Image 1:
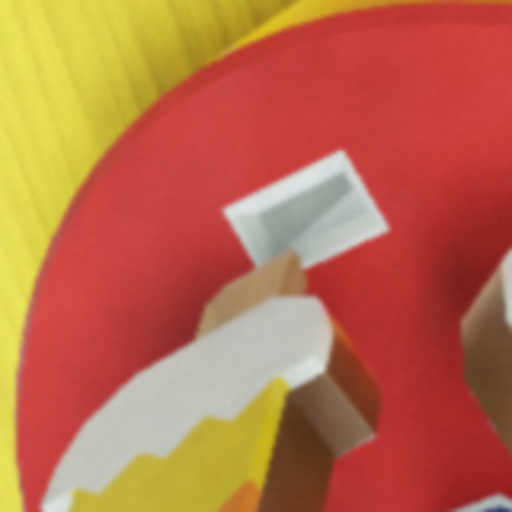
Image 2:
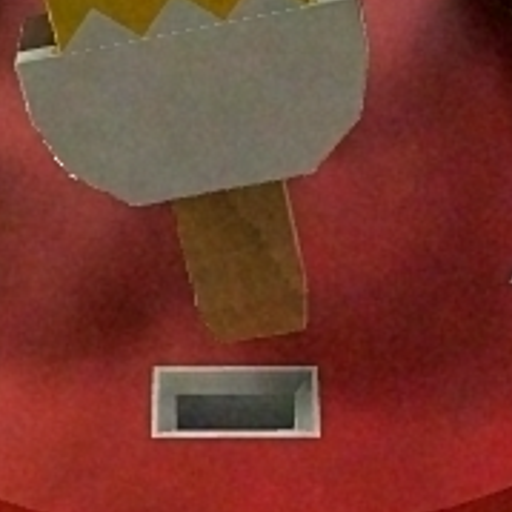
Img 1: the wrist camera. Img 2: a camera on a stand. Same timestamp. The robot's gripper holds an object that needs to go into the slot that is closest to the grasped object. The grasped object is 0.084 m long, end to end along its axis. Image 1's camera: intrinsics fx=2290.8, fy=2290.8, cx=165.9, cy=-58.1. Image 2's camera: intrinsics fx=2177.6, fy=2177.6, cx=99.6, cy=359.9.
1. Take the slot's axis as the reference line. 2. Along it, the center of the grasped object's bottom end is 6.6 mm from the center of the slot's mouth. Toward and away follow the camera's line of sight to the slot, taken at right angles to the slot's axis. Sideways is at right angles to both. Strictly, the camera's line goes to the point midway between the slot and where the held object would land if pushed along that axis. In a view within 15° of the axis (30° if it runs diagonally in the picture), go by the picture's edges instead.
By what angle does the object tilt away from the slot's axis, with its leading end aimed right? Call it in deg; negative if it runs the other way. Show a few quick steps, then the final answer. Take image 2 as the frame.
Leading end at (261, 334)
20 mm back along its center line: (211, 122)
If it were straight, that would be at (263, 152)
The difference has a component of 52.2 px left
At about 13.04 px/mm, that's 52.2 / 13.04 = 4.0 mm
Its back end leans asin(4.0 / 20) = 12° that way, so its leading end points right
Answer: +12
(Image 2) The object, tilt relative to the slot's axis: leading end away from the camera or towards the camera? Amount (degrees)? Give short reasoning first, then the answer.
Leading end at (261, 334)
20 mm back along its center line: (211, 122)
If it were straight, that would be at (263, 152)
The difference has a component of 39.3 px away from the camera
At about 8.65 px/mm, that's 39.3 / 8.65 = 4.5 mm
Its back end leans asin(4.5 / 20) = 13° that way, so its leading end points towards the camera
Answer: Towards, 13°
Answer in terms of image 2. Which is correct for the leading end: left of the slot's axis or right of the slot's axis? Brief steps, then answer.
Leading end at (261, 334), slot at (235, 401)
Gap along the axis ≈ 6.6 mm
Pushed straight in, it lands at (261, 387)
Its miss has a component of 25.9 px right
Scale that way ≈ 11.85 px/mm
Offset = 25.9 / 11.85 = 2.2 mm
Answer: Right
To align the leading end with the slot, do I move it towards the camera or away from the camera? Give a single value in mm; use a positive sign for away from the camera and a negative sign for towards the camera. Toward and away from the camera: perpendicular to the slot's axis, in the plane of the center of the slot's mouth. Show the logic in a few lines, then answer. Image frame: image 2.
Image 2: leading end at (261, 334), slot at (235, 401)
Image 1: leading end at (262, 272), slot at (304, 219)
Let g be the gap along the axis, d the offset away from image 2's camera, and s the offset to the right in image 2
s ≈ 2.2 mm
In image 2 it looks 5.6 mm out along the axis: 0.67 g + 0.75 d - 0.01 s = 5.6
In image 1 it looks 1.0 mm across the axis (down is positive): 0.97 d - 0.24 s = 1.0
Solving: g = 6.6 mm, d = 1.6 mm
Answer: -1.6
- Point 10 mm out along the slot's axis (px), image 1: (255, 262)
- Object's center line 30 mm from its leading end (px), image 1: (204, 472)
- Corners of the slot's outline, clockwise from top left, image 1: (237, 215), (339, 164), (373, 223), (270, 271)
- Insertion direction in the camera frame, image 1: [0.47, -0.26, 0.85]
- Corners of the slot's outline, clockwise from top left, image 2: (165, 376), (304, 375), (306, 427), (164, 427)
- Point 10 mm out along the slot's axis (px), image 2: (235, 319)
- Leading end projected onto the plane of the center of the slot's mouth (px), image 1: (294, 243)
